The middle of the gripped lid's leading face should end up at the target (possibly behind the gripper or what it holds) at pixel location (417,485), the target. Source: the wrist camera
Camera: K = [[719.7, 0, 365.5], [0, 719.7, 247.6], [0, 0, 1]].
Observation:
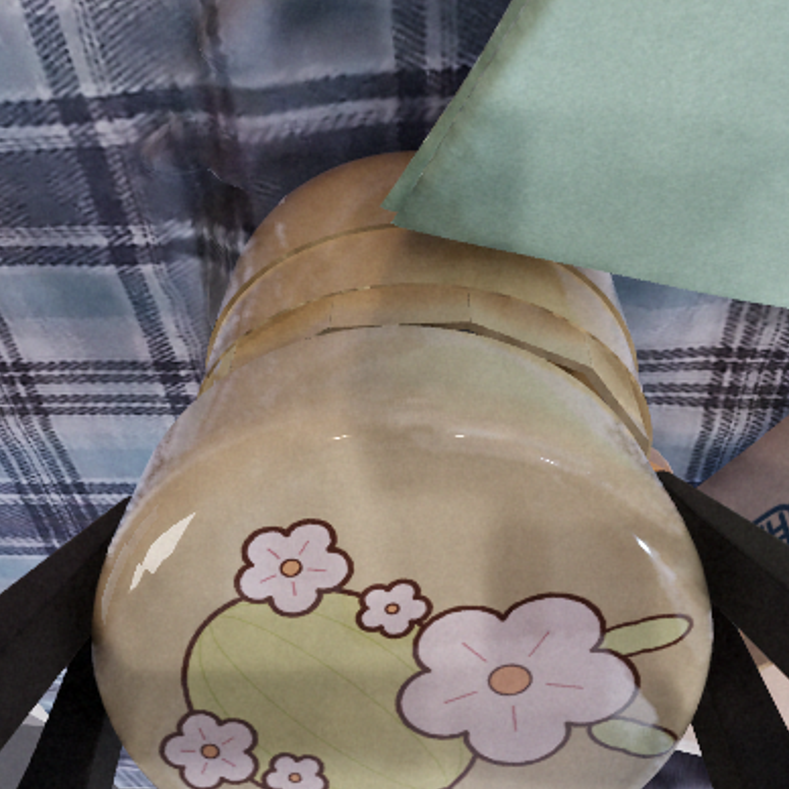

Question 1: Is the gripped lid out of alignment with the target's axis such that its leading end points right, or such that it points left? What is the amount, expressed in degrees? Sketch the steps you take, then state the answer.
Leading end at [395, 566]
20 mm back along its center line: [402, 698]
If it were straight, that would be at [391, 726]
The difference has a component of 11.4 px right
At about 8.61 px/mm, that's 11.4 / 8.61 = 1.3 mm
Its tail end leans asin(1.3 / 20) = 4° that way, so its leading end points left
=> 4° left

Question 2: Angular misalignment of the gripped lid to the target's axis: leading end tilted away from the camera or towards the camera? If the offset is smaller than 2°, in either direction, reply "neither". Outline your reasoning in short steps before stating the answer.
If it were straight, the gripped lid would be seen about 60° from end-on
It's seen about 44° from end-on
Its tail end leans 60 - 44 = 16° towards the camera, so its leading end points away from the camera
=> Away

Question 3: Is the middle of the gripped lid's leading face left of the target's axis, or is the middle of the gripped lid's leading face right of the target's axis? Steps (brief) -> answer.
Leading end at [395, 566], target at [417, 485]
Gap along the axis ≈ 12.7 mm
Pushed straight on, it lands at [398, 488]
Its miss has a component of 18.7 px left
Scale that way ≈ 6.5 px/mm
Offset = 18.7 / 6.5 = 2.9 mm
=> Left
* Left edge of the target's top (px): [198, 476]
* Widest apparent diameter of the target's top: 451 px
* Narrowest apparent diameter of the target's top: 277 px
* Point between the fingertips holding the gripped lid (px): [393, 515]
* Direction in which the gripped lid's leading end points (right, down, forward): [0.00, -0.34, 0.94]
